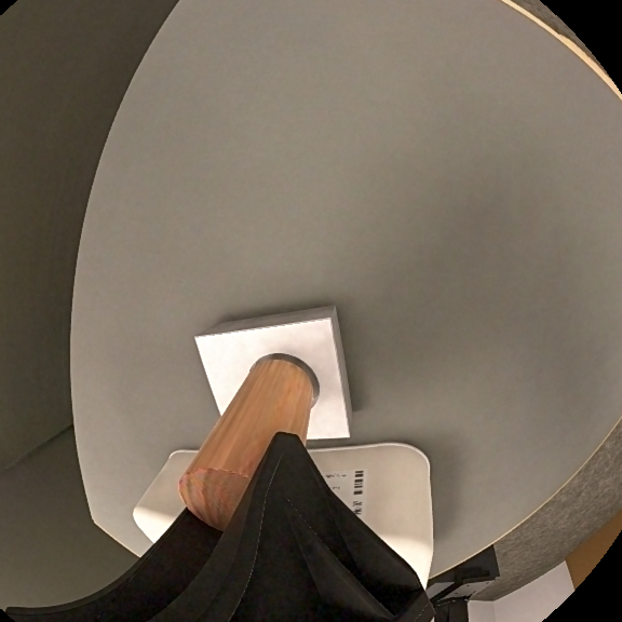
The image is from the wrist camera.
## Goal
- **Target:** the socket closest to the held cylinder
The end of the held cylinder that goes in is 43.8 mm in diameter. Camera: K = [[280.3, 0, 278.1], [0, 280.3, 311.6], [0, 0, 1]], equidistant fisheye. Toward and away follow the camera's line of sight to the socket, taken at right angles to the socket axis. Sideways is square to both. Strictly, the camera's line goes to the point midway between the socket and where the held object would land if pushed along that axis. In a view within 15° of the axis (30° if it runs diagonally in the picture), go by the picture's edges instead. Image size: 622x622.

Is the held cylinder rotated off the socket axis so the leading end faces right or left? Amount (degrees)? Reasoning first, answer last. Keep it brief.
Leading end at [278, 390]
50 mm back along its center line: [259, 440]
If it were straight, that would be at [250, 440]
The difference has a component of 8.1 px right
At about 2.06 px/mm, that's 8.1 / 2.06 = 3.9 mm
Its tail end leans asin(3.9 / 50) = 4° that way, so its leading end points left
Answer: Left, 4 deg
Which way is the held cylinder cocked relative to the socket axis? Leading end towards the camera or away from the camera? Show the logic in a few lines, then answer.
Leading end at [278, 390]
50 mm back along its center line: [259, 440]
If it were straight, that would be at [250, 440]
The difference has a component of 4.4 px towards the camera
At about 1.38 px/mm, that's 4.4 / 1.38 = 3.2 mm
Its tail end leans asin(3.2 / 50) = 4° that way, so its leading end points away from the camera
Answer: Away
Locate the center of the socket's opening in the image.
[282, 387]
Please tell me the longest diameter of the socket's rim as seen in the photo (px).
74 px
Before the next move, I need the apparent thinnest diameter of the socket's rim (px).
61 px
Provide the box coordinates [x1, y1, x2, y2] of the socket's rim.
[247, 353, 319, 417]
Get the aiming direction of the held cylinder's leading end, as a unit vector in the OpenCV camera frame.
[0.18, -0.24, 0.95]
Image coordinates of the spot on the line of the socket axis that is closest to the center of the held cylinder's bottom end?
[280, 391]
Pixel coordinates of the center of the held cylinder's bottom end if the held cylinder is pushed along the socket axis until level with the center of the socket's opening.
[281, 386]
